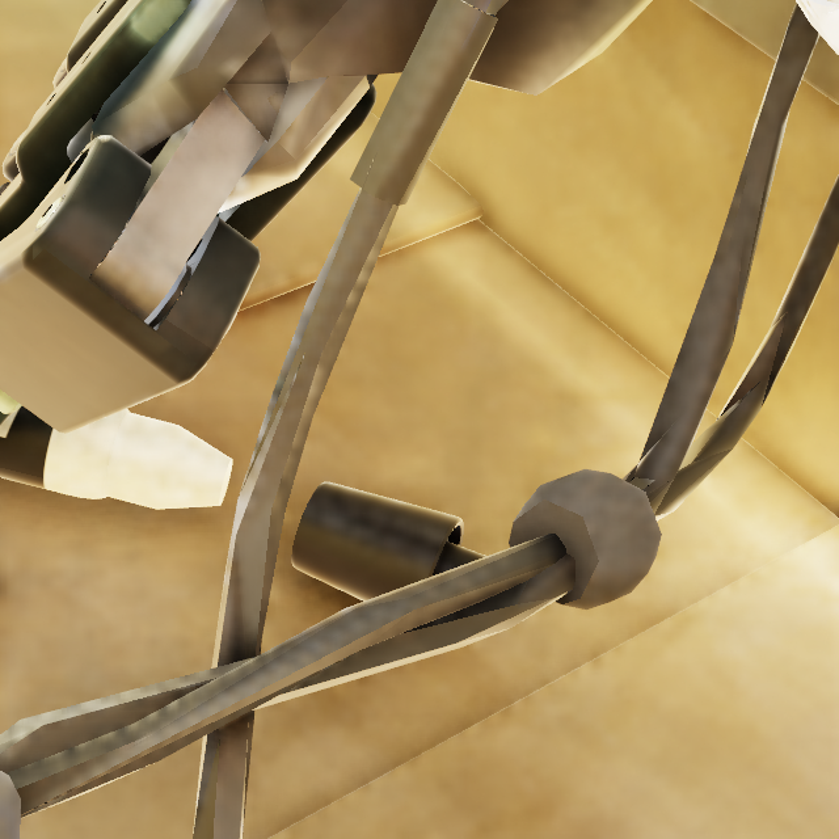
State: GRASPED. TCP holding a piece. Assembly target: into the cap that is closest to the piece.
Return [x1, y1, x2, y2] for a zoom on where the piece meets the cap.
[50, 290, 490, 730]
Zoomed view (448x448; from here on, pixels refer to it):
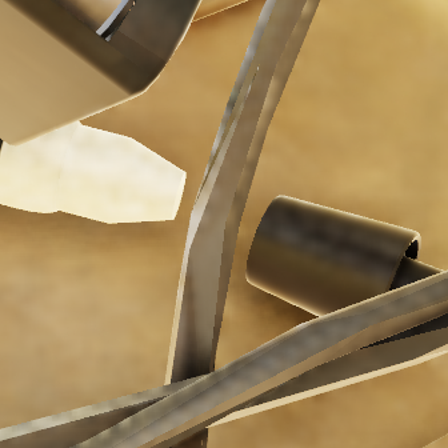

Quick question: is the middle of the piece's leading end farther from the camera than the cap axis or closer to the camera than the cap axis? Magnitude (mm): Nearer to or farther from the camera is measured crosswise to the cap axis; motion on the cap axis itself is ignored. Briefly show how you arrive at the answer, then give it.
Leading end at (179, 195), cap at (265, 239)
Gap along the axis ≈ 15.8 mm
Pushed straight in, it lands at (267, 228)
Its miss has a component of 2.2 px closer to the camera
Scale that way ≈ 1.38 px/mm
Offset = 2.2 / 1.38 = 1.6 mm
Final answer: 1.6 mm closer

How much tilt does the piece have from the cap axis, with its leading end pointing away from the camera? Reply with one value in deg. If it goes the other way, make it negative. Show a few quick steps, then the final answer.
Leading end at (179, 195)
20 mm back along its center line: (60, 165)
If it were straight, that would be at (68, 155)
The difference has a component of 5.6 px closer to the camera
At about 1.87 px/mm, that's 5.6 / 1.87 = 3.0 mm
Its rear end leans asin(3.0 / 20) = 9° that way, so its leading end points farther from the camera
Final answer: 9

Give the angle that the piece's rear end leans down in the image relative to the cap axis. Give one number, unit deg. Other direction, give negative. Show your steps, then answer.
Leading end at (179, 195)
20 mm back along its center line: (60, 165)
If it were straight, that would be at (68, 155)
The difference has a component of 11.8 px down in the image
At about 6.11 px/mm, that's 11.8 / 6.11 = 1.9 mm
Its rear end leans asin(1.9 / 20) = 5° that way, so its leading end points up in the image
Final answer: 5

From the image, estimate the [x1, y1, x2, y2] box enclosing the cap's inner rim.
[247, 196, 283, 281]

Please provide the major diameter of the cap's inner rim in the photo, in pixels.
90

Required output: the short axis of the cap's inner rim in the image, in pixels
20

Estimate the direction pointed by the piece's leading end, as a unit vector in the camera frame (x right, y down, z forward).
[0.97, 0.25, -0.04]
